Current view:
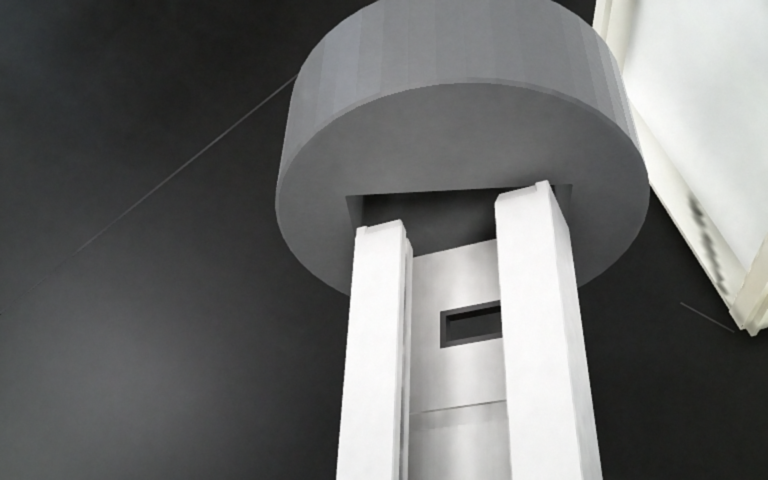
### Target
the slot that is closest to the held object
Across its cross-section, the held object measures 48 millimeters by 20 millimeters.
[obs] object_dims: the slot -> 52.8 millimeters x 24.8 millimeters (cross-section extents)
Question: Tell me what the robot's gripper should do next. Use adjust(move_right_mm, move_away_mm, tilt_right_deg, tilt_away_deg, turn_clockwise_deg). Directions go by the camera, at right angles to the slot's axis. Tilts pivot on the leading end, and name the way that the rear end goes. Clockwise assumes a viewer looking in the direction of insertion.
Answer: adjust(-0.6, -0.1, 1, -2, 19)
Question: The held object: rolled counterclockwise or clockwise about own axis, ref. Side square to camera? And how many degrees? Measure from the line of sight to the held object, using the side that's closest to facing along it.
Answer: 19.4° counterclockwise
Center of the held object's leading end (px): (461, 227)
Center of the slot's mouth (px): (458, 223)
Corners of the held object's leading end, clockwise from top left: (355, 227), (547, 178), (569, 228), (389, 268)
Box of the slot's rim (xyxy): [344, 183, 572, 257]
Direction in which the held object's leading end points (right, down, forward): [0.04, -0.81, 0.58]
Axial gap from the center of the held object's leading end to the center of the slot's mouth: 1.4 mm
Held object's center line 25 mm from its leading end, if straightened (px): (465, 315)
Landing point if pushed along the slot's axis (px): (461, 223)
